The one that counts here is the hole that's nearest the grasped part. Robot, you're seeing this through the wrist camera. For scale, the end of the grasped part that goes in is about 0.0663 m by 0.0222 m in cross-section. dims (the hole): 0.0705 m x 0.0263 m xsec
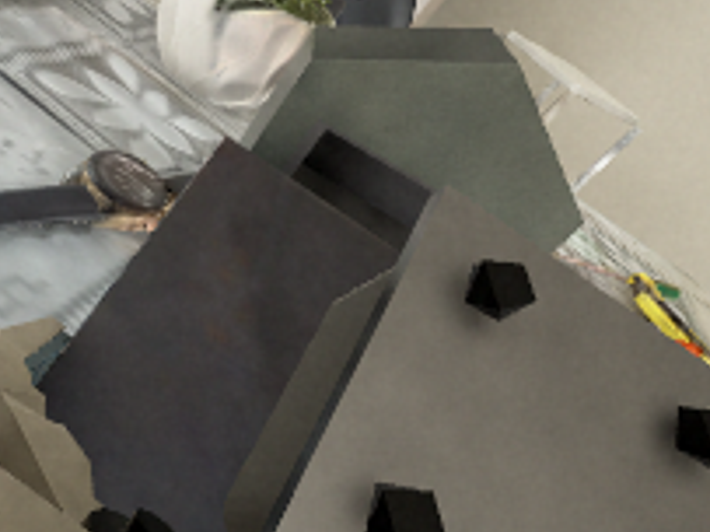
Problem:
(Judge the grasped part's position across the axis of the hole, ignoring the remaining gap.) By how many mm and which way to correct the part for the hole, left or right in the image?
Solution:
29.1 mm right
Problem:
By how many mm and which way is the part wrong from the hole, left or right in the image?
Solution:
29.1 mm left
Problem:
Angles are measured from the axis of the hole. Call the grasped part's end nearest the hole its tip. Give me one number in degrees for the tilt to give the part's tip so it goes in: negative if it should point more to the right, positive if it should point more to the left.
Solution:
+15°
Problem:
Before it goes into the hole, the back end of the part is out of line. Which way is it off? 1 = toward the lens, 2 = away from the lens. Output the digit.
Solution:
2
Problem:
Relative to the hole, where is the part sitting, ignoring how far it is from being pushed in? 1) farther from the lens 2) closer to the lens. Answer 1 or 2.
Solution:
2
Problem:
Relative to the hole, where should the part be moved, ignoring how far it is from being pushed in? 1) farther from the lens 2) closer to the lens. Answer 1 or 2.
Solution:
1
